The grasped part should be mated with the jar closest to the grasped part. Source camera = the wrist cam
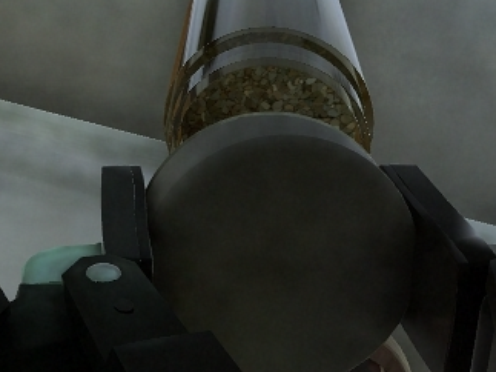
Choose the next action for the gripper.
Tilt the grasped part's rear end 11 degrees to the left and 6 degrees further from the camera, pivoting on its leading end. Move the grasped part 1.0 mm to the right and 4.8 mm nearer to the camera. Then guide it straight on.
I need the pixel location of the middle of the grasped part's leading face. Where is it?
[264, 235]
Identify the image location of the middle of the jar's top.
[267, 151]
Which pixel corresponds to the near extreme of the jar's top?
[264, 57]
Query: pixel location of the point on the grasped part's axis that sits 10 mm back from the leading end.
[276, 260]
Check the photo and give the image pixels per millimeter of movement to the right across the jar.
5.2
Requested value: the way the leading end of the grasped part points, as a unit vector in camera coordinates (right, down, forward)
[0.01, -0.23, 0.97]
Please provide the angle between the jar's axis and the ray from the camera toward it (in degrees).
25 degrees
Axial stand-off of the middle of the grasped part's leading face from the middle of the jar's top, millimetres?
24.4 mm
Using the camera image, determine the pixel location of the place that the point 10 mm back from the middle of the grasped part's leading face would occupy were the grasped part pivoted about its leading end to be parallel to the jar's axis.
[265, 266]
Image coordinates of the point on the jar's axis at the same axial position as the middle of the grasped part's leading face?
[269, 211]
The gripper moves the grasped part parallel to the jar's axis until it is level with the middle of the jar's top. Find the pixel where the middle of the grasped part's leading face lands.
[262, 173]
